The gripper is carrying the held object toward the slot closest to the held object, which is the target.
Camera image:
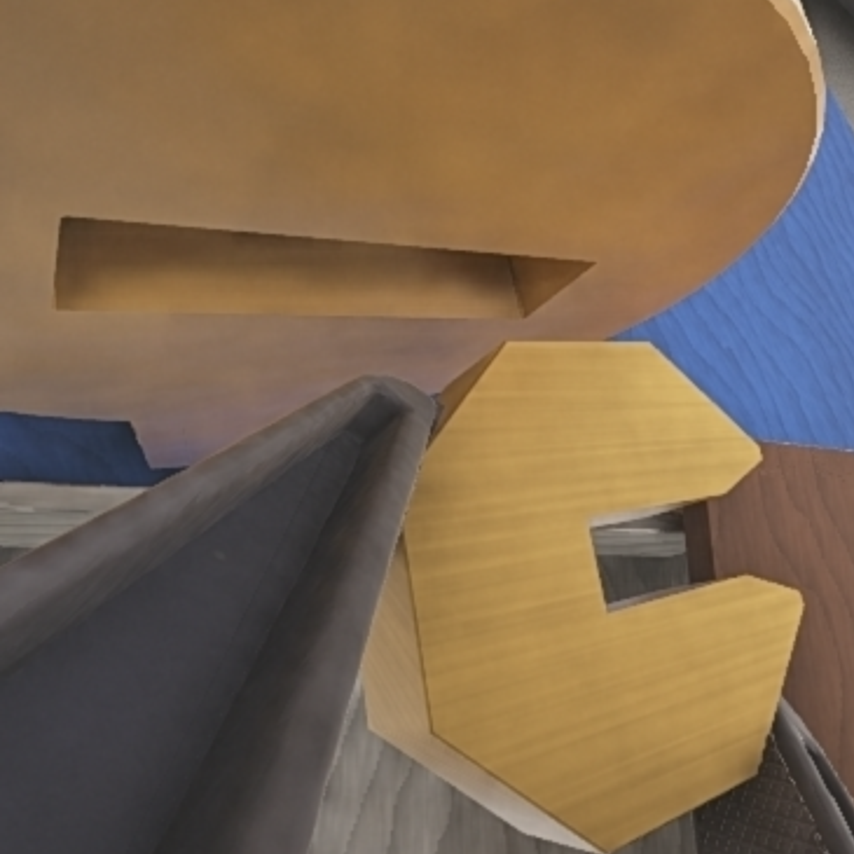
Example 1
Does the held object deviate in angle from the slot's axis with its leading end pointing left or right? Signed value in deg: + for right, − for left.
1
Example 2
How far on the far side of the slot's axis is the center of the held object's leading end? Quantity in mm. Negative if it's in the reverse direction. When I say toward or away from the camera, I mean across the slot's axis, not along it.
12.5
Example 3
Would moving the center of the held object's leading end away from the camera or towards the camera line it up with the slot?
towards
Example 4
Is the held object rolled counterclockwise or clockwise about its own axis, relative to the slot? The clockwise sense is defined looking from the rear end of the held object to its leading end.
counterclockwise
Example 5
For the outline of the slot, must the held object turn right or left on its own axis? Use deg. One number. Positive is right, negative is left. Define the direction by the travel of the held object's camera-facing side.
2
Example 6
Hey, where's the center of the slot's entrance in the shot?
(359, 282)
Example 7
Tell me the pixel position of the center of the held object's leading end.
(548, 363)
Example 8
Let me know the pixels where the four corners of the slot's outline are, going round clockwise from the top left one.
(60, 215), (597, 262), (523, 319), (51, 309)
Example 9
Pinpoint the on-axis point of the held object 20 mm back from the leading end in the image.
(587, 546)
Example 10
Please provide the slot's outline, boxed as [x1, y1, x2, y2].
[51, 215, 597, 319]
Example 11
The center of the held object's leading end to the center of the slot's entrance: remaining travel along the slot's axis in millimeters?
7.5 mm
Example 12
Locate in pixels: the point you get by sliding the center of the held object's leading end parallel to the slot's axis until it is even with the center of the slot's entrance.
(533, 300)
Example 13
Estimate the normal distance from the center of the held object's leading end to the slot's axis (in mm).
20.8
